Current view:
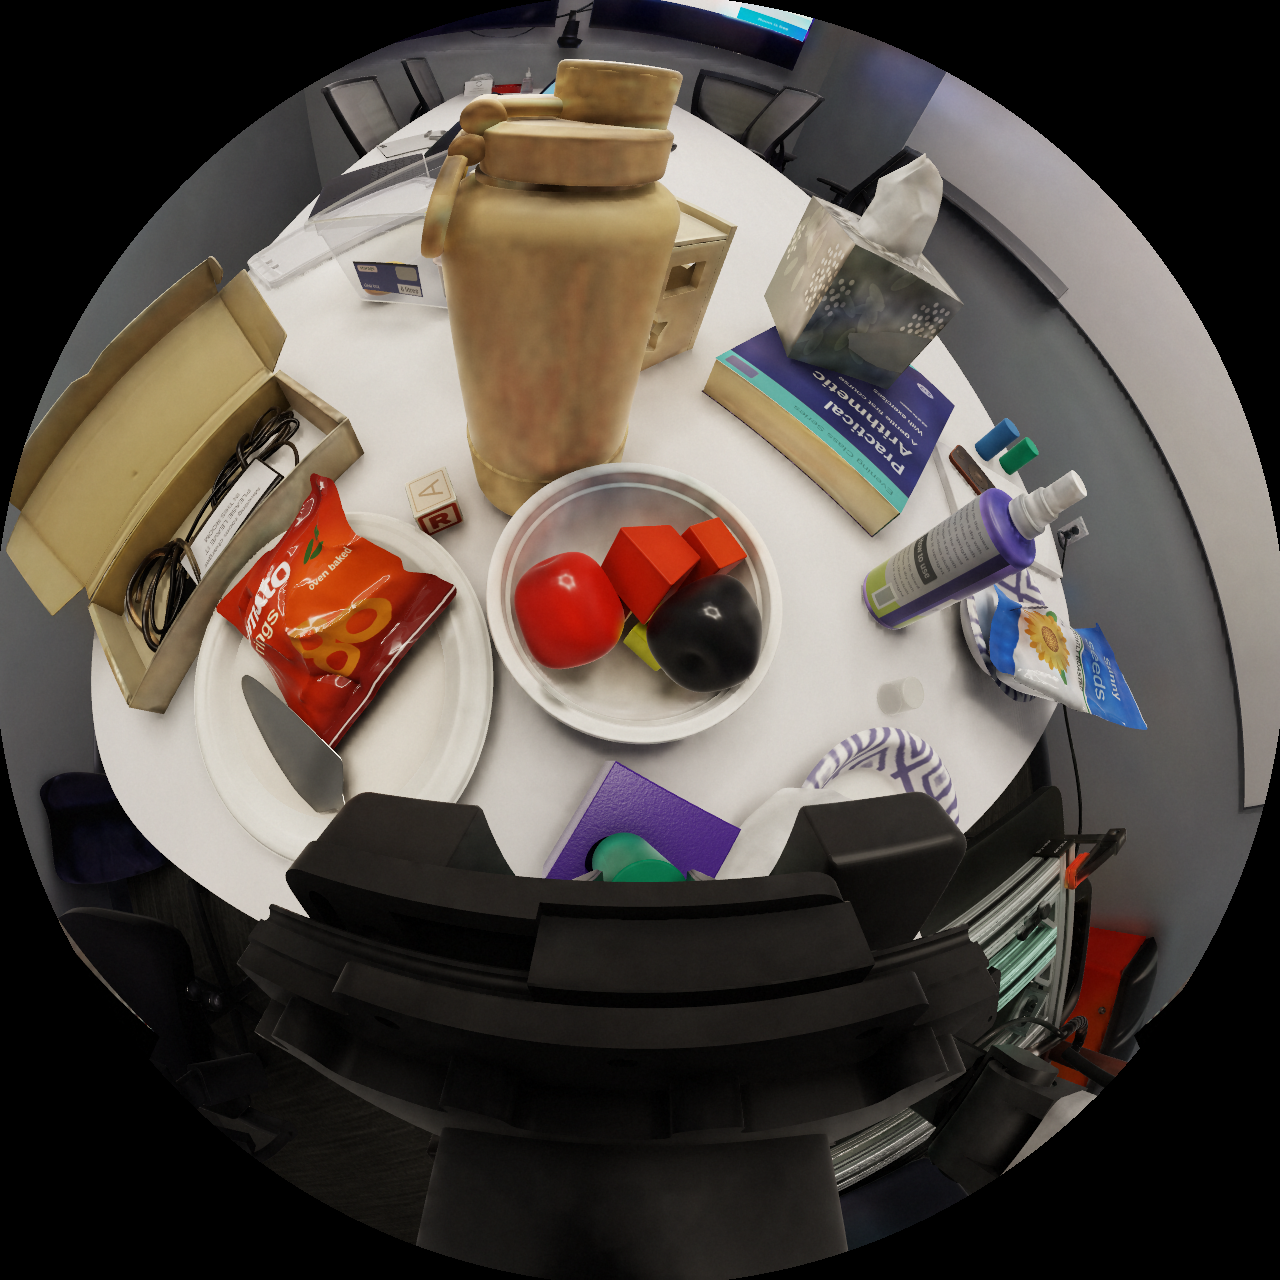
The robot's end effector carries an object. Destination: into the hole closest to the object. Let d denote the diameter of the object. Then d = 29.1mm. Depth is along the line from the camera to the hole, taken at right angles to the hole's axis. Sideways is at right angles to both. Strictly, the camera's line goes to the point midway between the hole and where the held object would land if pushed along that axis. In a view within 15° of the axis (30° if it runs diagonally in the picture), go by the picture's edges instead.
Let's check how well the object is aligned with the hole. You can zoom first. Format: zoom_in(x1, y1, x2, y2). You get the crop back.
zoom_in(560, 780, 680, 900)
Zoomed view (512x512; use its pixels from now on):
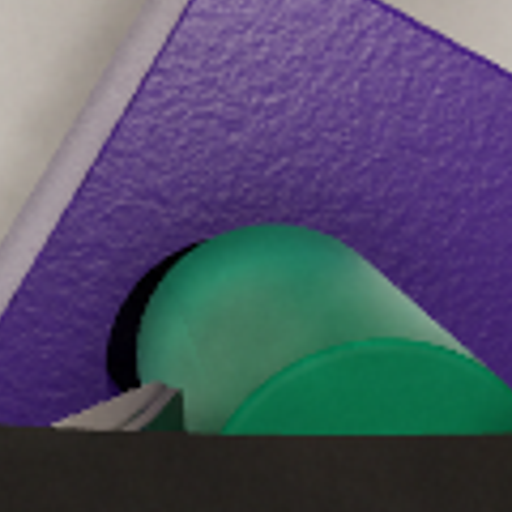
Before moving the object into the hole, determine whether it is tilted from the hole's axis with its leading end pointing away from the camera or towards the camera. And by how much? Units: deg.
towards, 1°
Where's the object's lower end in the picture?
(269, 349)
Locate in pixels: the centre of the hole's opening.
(241, 363)
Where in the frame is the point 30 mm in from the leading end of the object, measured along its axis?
(316, 420)
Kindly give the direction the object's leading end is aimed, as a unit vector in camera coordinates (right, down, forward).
[-0.18, 0.26, 0.95]
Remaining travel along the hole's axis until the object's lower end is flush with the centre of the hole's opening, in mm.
1 mm
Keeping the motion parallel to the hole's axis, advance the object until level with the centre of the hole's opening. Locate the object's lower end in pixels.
(267, 347)
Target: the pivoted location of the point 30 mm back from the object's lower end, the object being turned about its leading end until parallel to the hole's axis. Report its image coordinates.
(313, 417)
